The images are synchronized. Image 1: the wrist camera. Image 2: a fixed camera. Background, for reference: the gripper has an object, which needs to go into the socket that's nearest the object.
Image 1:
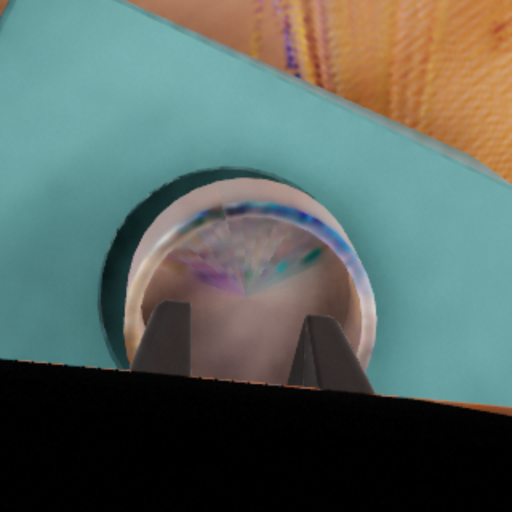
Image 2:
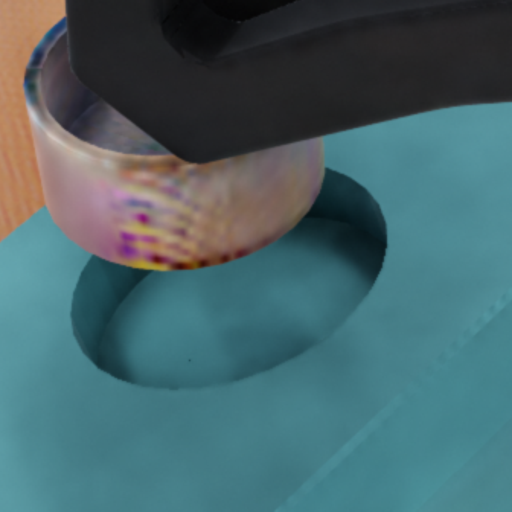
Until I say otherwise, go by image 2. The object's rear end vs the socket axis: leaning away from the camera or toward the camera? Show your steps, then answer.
If it were straight, the object would be seen about 55° from end-on
It's seen about 48° from end-on
Its rear end leans 55 - 48 = 7° toward the camera, so its leading end points away from the camera
Final answer: toward
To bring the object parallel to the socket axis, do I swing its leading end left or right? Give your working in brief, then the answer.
Leading end at (182, 170)
10 mm back along its center line: (171, 89)
If it were straight, that would be at (147, 88)
The difference has a component of 21.7 px right
At about 10.93 px/mm, that's 21.7 / 10.93 = 2.0 mm
Its rear end leans asin(2.0 / 10) = 12° that way, so its leading end points left
Final answer: right
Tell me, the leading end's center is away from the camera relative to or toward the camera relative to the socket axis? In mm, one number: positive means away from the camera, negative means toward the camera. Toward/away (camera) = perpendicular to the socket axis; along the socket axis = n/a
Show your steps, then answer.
Leading end at (182, 170), socket at (225, 270)
Gap along the axis ≈ 11.6 mm
Pushed straight in, it lands at (221, 260)
Its miss has a component of 10.4 px away from the camera
Scale that way ≈ 6.31 px/mm
Offset = 10.4 / 6.31 = 1.6 mm
Final answer: +1.6
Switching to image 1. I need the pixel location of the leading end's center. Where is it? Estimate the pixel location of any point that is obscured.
(245, 292)
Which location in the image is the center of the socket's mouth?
(229, 296)
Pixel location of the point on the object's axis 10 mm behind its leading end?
(249, 318)
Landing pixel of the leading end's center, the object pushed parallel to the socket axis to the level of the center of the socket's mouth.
(240, 288)
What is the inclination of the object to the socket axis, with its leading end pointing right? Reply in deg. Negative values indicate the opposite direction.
0
